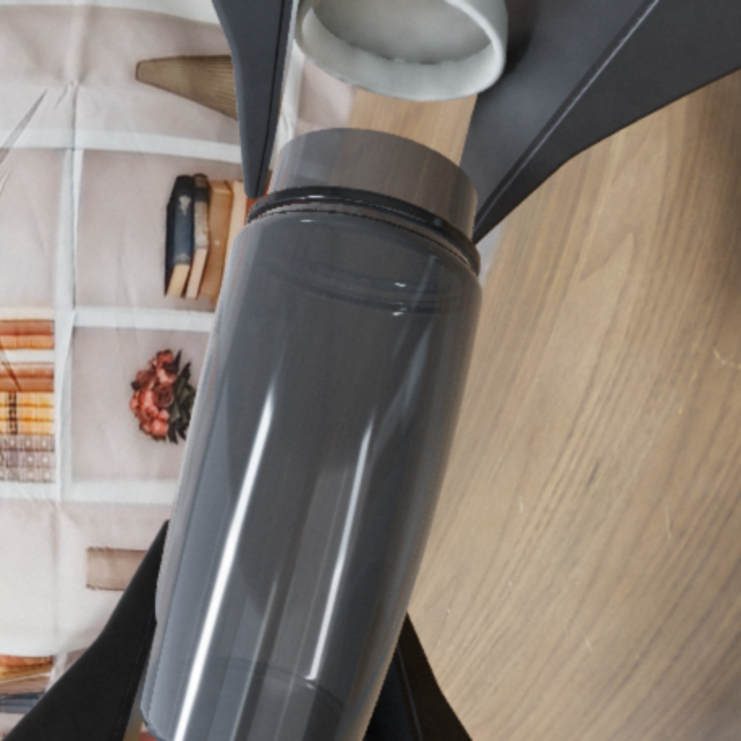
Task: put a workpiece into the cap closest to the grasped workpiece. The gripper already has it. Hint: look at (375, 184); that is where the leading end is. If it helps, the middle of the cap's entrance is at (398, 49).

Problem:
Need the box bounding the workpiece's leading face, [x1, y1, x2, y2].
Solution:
[277, 127, 477, 227]
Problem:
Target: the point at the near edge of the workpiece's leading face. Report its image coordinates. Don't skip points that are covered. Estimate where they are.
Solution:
(385, 132)
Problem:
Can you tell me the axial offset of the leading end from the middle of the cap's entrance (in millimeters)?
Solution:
28
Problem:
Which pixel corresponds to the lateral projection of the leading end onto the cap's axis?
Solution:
(375, 187)
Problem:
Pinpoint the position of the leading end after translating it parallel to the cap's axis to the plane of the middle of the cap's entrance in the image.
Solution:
(399, 43)
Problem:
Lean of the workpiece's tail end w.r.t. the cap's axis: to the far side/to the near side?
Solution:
Near side
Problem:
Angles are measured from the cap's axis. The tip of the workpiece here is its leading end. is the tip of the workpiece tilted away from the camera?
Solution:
yes
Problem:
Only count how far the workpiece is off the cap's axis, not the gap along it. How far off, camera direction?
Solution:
2 mm too close to the camera.
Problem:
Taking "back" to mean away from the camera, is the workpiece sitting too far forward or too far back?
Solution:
too far forward
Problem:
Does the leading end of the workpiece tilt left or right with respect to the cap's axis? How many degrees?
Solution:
1° right
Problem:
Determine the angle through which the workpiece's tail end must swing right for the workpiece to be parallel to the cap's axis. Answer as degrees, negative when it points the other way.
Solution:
1
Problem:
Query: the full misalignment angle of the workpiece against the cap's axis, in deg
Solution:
5
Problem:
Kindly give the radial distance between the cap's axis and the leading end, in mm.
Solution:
2
